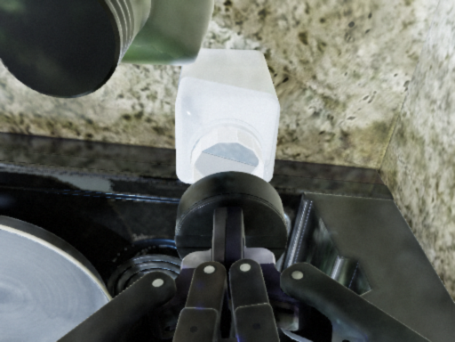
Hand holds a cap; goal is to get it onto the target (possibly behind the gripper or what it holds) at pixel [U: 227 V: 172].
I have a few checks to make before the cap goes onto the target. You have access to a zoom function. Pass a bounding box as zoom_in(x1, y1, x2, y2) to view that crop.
zoom_in(100, 50, 370, 320)
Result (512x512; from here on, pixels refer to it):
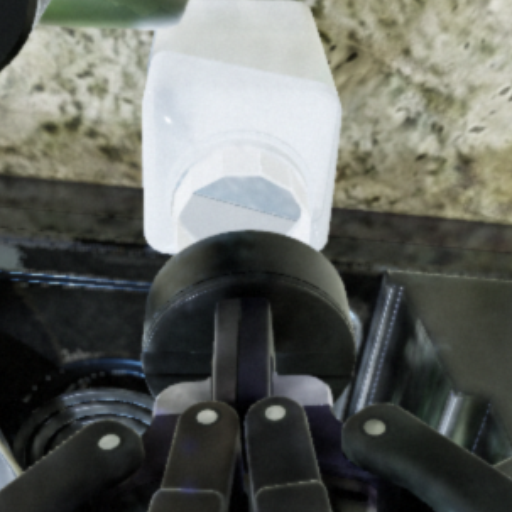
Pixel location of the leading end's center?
(246, 310)
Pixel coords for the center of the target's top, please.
(241, 233)
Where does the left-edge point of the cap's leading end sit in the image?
(146, 316)
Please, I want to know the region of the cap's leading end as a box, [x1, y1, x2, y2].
[146, 228, 345, 381]
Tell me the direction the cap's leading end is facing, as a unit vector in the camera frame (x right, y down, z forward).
[-0.04, -0.58, 0.82]
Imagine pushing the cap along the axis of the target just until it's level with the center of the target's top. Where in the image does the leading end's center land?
(240, 197)
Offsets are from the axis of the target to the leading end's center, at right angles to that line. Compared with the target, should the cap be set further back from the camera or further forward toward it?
Further back
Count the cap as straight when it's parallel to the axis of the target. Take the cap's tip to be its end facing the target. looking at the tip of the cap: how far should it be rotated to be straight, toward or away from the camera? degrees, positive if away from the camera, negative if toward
+4°
